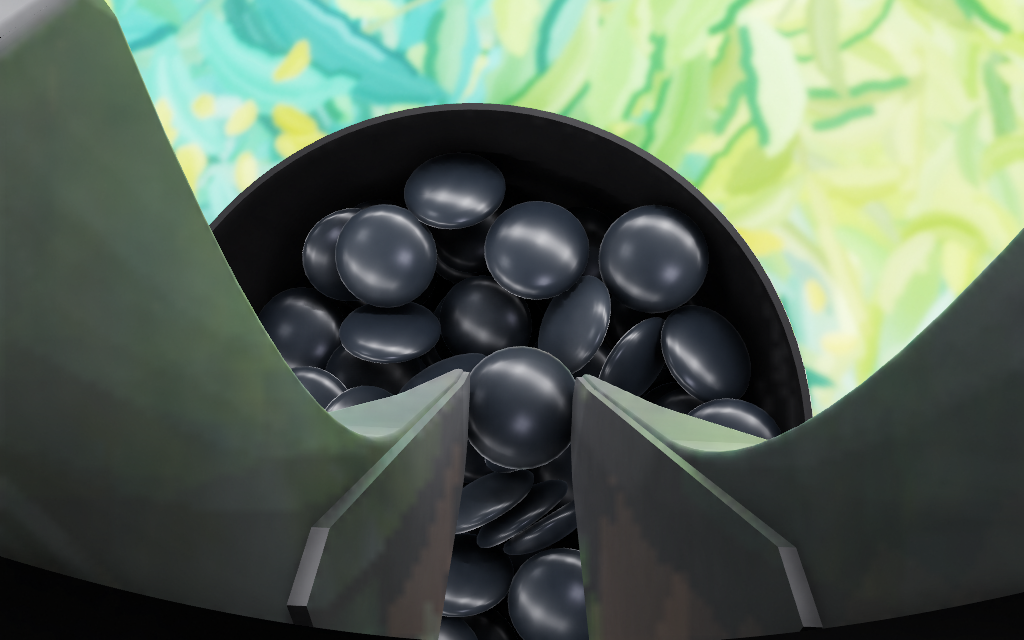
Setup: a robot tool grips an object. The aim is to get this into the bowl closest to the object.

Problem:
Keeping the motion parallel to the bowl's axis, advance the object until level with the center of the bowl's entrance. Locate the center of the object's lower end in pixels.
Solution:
(521, 408)
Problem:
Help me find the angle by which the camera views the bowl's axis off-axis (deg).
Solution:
9 degrees
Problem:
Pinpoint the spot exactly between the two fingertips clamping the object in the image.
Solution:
(519, 392)
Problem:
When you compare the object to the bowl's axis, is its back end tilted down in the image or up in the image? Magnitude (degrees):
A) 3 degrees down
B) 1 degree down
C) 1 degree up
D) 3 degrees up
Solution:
A
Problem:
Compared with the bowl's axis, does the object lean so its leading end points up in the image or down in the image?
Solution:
up
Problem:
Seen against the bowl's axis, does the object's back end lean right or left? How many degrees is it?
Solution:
right, 8 degrees
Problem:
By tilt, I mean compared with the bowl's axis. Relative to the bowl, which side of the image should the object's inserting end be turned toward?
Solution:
Right
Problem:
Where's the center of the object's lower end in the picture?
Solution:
(520, 407)
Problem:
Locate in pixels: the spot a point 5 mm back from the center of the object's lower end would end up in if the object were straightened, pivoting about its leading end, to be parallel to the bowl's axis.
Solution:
(518, 405)
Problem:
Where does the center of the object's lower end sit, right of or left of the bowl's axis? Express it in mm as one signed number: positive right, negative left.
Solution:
12.2
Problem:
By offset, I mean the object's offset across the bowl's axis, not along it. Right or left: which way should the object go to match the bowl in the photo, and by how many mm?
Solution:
Left, 12.2 mm
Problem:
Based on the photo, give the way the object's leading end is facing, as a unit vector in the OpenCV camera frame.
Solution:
[-0.06, 0.11, 0.99]
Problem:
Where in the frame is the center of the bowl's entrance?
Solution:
(455, 429)
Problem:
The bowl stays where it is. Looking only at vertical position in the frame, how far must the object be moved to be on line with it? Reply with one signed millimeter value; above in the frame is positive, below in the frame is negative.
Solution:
-3.8 mm
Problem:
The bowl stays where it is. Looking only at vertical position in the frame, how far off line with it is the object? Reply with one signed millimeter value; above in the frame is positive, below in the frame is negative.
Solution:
+3.8 mm
